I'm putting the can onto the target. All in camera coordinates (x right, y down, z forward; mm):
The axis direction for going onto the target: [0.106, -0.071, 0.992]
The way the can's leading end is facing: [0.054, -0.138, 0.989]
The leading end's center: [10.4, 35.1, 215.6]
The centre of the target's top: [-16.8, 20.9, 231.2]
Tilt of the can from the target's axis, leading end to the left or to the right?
Left
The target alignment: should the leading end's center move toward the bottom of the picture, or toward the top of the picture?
Up
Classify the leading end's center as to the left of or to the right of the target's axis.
Right
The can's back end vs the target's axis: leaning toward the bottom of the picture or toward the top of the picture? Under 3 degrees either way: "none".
Down
